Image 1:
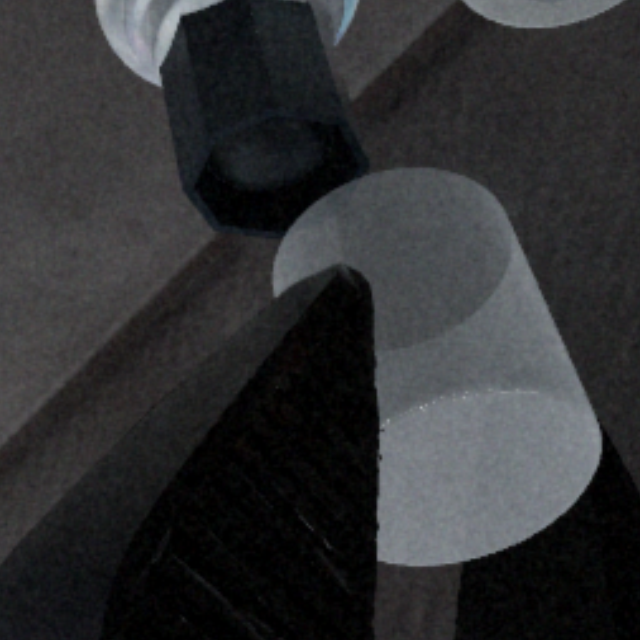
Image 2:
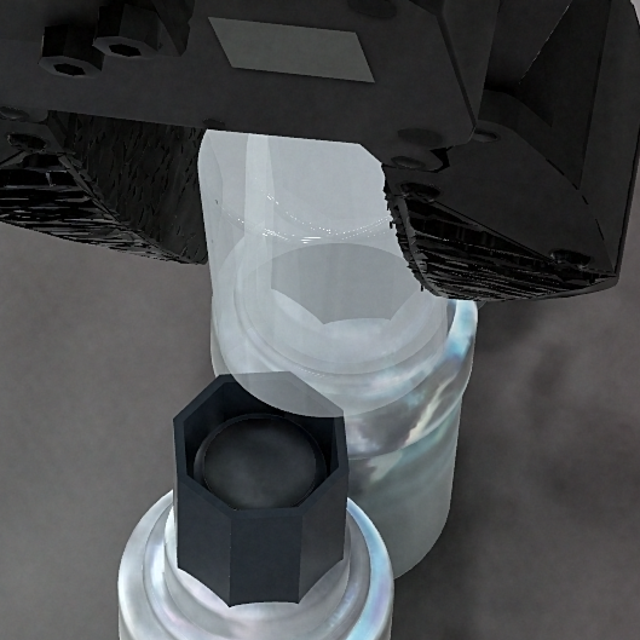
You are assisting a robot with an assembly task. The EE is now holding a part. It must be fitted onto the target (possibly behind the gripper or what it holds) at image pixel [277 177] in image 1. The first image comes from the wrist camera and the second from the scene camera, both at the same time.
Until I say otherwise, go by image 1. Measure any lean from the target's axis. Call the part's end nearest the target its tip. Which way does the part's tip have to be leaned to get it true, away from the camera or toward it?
Toward
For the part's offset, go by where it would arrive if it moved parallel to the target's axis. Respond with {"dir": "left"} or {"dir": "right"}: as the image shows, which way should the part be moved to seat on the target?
{"dir": "left"}
